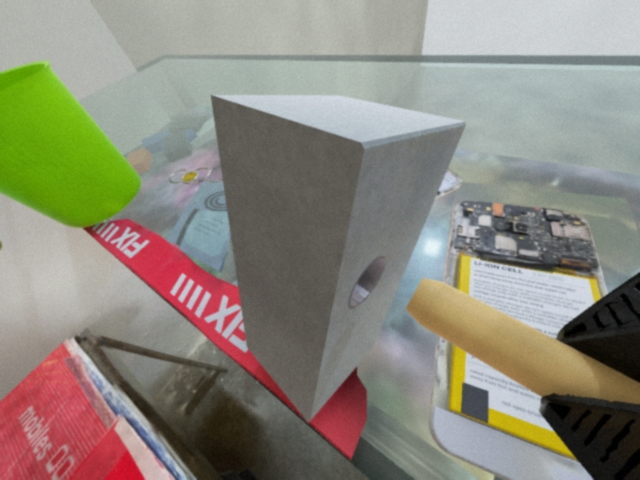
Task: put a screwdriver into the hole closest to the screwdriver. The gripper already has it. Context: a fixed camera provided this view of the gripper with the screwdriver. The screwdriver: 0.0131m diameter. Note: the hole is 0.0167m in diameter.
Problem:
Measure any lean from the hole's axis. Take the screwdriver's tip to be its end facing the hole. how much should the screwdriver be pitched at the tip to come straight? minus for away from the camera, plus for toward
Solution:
-6.6°
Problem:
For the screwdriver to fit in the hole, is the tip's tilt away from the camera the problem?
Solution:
No
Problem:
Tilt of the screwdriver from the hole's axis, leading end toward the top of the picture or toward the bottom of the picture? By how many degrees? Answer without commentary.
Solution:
3.8° down
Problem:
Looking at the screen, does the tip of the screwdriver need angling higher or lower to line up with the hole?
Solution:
Higher
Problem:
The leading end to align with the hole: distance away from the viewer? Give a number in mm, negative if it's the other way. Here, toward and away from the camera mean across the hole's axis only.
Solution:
-0.9
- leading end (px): (414, 293)
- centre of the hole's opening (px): (368, 282)
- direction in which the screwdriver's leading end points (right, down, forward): [-0.80, -0.44, 0.41]
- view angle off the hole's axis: 73.6°
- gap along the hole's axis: 12.2 mm
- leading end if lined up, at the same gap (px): (404, 307)
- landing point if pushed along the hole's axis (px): (377, 270)
